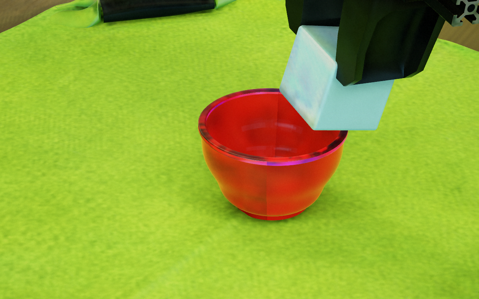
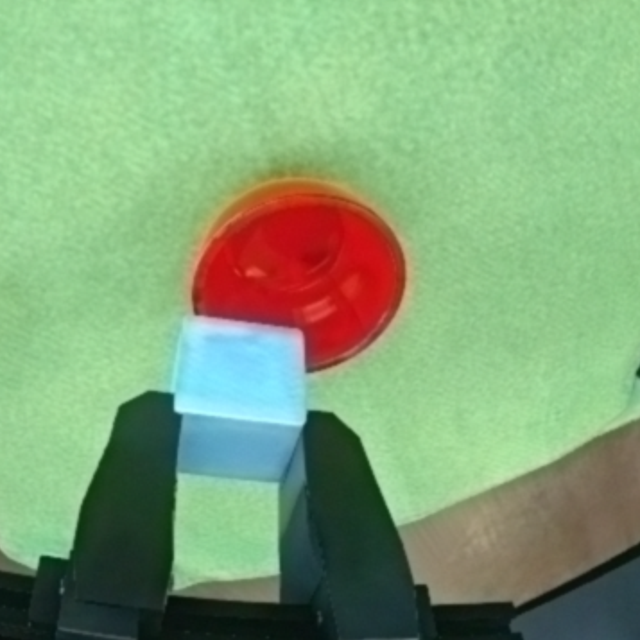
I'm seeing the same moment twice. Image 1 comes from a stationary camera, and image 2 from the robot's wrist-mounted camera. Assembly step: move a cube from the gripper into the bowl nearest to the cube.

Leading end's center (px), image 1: (326, 111)
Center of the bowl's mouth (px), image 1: (273, 122)
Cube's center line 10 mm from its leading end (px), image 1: (336, 83)
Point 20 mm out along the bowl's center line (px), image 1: (275, 66)
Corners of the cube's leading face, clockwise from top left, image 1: (277, 90), (339, 91), (377, 132), (312, 131)
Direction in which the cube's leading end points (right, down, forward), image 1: [-0.26, 0.84, 0.47]
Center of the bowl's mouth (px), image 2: (301, 293)
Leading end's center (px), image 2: (234, 355)
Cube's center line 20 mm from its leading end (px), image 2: (231, 436)
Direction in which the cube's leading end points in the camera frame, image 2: [-0.01, -0.64, 0.77]
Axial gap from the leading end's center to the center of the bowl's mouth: 0.86 cm
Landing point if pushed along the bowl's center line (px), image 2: (230, 330)
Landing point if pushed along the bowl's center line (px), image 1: (325, 135)
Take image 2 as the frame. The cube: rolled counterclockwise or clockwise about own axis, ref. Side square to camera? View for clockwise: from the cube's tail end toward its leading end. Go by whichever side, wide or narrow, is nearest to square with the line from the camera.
Clockwise
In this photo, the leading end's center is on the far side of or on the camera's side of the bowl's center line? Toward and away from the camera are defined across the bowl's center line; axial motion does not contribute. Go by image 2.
Far side
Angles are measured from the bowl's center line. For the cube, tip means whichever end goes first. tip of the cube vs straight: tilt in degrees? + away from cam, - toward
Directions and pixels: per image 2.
-10°
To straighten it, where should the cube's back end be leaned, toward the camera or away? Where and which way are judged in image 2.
It should be leaned toward the camera.
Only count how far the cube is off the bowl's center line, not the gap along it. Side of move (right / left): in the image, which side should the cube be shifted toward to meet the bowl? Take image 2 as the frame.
Right
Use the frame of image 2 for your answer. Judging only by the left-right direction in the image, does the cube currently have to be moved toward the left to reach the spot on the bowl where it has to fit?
No
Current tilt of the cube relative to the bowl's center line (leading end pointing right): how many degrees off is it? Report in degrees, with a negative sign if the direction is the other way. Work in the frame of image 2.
+10
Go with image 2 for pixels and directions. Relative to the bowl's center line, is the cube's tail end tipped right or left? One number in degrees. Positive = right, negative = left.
-10
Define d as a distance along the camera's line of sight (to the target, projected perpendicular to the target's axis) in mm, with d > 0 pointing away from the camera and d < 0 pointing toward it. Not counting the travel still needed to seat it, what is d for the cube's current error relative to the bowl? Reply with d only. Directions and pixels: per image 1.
-6.6
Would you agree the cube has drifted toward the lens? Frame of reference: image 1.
Yes
